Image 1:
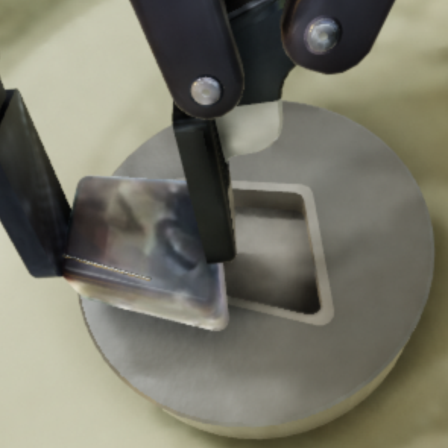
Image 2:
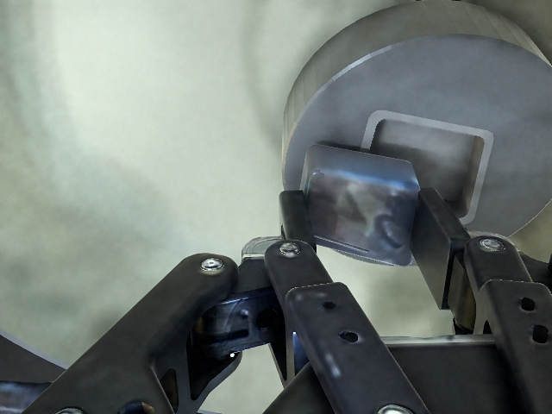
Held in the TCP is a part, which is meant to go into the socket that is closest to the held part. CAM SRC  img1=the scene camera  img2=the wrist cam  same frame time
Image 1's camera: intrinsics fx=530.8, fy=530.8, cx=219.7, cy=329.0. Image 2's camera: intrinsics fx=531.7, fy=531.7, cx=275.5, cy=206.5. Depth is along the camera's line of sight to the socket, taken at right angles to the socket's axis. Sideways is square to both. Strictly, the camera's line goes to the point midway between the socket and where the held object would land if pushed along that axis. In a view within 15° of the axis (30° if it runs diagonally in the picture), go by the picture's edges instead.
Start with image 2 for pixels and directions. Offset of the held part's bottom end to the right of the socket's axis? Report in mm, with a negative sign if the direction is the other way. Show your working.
Leading end at x=358, y=193, socket at x=425, y=172
Gap along the axis ≈ 4.9 mm
Pushed straight in, it lands at x=356, y=184
Its miss has a component of 69.4 px to the left
Scale that way ≈ 2.98 px/mm
Offset = 69.4 / 2.98 = 23.3 mm
Final answer: -23.3
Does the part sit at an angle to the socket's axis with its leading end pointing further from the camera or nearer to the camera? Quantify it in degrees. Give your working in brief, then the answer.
If it were straight, the part would be seen about 41° from end-on
It's seen about 38° from end-on
Its back end leans 41 - 38 = 3° nearer to the camera, so its leading end points further from the camera
Final answer: 3 deg further
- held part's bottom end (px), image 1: x=159, y=265
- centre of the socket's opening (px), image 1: x=245, y=246
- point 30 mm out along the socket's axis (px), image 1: x=227, y=184
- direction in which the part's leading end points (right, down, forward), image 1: [0.16, 0.36, 0.92]
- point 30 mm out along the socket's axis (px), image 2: x=444, y=234
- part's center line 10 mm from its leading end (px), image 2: x=361, y=212
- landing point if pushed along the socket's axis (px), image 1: x=164, y=273
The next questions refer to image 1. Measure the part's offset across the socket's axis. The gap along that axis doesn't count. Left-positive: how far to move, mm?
-23.1 mm
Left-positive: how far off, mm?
23.1 mm
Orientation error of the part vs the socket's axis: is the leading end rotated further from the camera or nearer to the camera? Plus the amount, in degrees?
3 deg nearer
